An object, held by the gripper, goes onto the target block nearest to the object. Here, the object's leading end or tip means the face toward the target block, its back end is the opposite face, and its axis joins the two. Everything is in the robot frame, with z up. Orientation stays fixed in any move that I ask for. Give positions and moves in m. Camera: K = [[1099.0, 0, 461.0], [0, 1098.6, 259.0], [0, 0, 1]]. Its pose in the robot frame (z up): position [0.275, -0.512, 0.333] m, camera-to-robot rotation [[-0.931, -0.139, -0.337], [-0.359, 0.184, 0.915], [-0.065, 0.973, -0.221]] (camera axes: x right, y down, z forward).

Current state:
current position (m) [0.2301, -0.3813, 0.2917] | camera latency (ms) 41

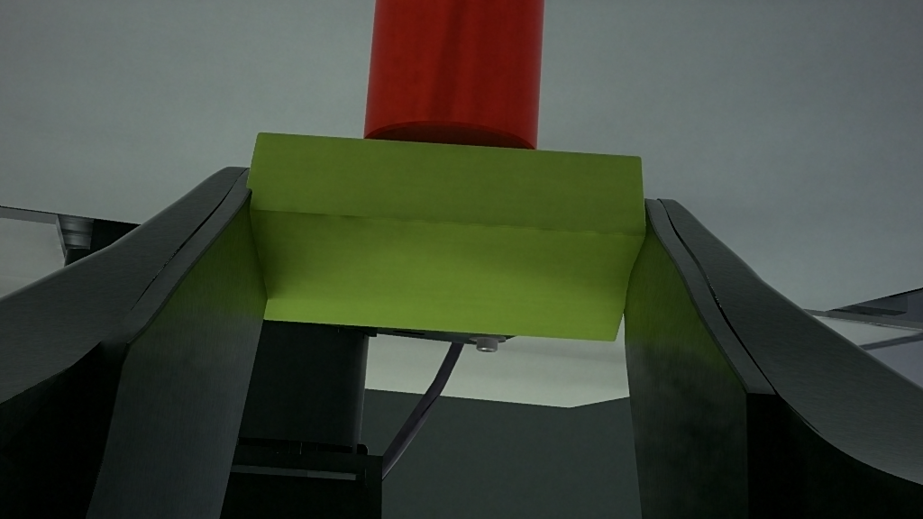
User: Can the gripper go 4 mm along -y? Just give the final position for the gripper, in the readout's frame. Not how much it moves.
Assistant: [0.2301, -0.3853, 0.2917]
